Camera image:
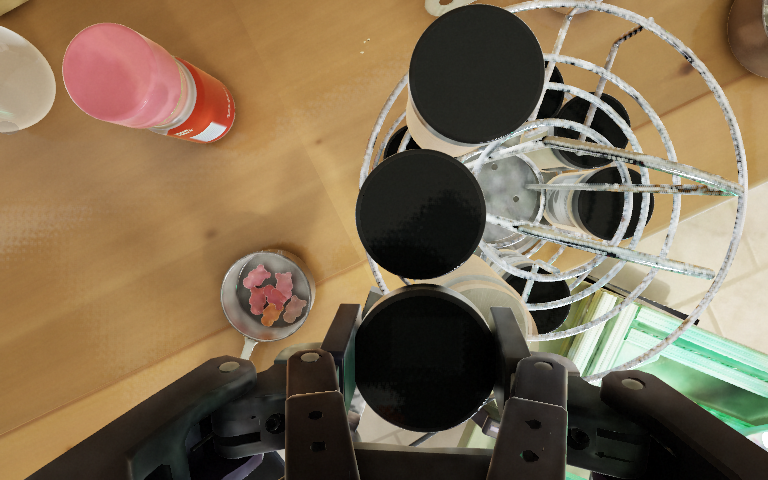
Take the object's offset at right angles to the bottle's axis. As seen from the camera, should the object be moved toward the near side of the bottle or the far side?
far

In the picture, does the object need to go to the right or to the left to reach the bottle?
It needs to go to the right.

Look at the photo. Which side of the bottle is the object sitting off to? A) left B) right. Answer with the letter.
A

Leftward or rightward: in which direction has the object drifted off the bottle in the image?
Leftward

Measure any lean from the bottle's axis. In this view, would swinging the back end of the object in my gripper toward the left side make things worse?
Yes

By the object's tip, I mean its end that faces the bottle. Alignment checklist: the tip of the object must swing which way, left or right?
left

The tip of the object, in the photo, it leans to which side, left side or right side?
right

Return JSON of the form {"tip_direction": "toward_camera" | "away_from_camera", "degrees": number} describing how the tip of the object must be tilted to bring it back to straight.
{"tip_direction": "toward_camera", "degrees": 3}

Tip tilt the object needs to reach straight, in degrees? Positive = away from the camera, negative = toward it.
-3°
